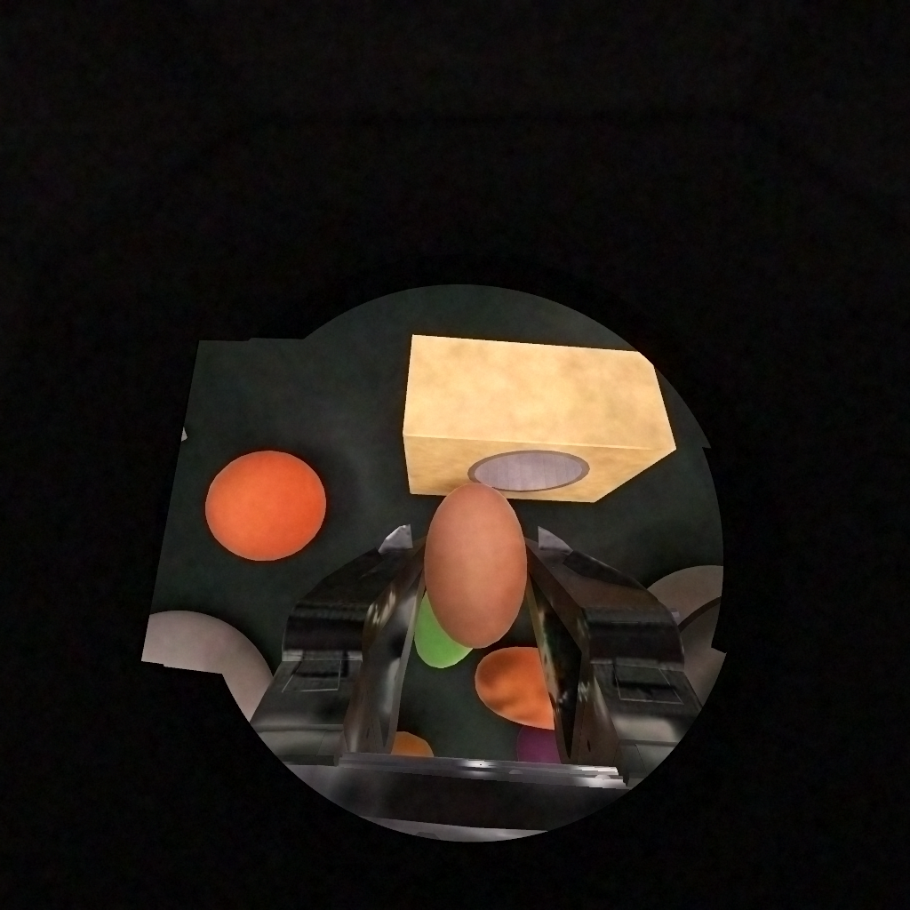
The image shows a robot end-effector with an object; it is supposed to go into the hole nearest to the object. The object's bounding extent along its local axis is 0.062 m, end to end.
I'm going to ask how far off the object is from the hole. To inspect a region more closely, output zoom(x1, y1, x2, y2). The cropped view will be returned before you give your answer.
zoom(300, 430, 620, 750)
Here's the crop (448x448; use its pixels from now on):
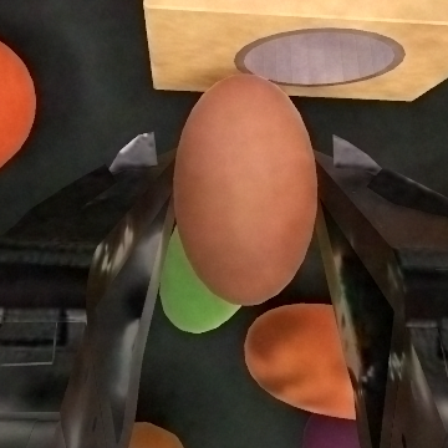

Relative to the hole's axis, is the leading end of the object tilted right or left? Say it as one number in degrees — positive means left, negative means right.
0

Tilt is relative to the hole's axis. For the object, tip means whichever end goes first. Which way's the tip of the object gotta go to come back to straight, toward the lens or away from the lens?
Away

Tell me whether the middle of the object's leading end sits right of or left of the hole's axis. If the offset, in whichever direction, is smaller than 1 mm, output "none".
Left

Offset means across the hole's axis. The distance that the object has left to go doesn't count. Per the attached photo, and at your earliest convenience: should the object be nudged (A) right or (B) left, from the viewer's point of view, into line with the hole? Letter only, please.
A
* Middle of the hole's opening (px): (317, 61)
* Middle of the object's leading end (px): (245, 74)
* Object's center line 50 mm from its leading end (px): (245, 255)
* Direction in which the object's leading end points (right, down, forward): [0.01, -0.95, 0.30]
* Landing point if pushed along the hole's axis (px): (245, 62)
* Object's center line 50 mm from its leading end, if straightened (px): (245, 257)
